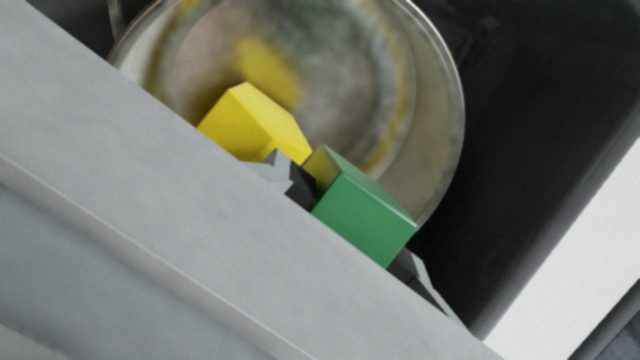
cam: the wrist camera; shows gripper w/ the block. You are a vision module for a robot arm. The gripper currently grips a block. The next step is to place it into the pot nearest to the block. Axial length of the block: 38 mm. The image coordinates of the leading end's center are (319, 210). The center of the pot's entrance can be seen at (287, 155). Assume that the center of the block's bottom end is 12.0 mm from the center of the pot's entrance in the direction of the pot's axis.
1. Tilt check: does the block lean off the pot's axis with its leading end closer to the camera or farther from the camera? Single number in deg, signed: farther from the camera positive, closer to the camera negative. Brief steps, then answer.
If it were straight, the block would be seen about 36° from end-on
It's seen about 20° from end-on
Its tail end leans 36 - 20 = 16° closer to the camera, so its leading end points farther from the camera
Answer: 16

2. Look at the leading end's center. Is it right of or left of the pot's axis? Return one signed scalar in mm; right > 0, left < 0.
6.2

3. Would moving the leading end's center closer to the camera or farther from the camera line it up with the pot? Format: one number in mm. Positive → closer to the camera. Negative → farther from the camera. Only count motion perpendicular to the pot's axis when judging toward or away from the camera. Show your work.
Leading end at (319, 210), pot at (287, 155)
Gap along the axis ≈ 12.0 mm
Pushed straight in, it lands at (314, 190)
Its miss has a component of 40.0 px farther from the camera
Scale that way ≈ 2.53 px/mm
Offset = 40.0 / 2.53 = 15.8 mm
Answer: 15.8
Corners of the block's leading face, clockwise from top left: (321, 141), (384, 187), (317, 273), (253, 233)
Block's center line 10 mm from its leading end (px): (323, 220)
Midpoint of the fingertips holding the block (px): (331, 220)
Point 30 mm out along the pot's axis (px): (297, 206)
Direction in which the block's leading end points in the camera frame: [-0.13, -0.25, 0.96]
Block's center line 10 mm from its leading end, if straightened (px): (323, 228)
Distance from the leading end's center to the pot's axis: 17.0 mm
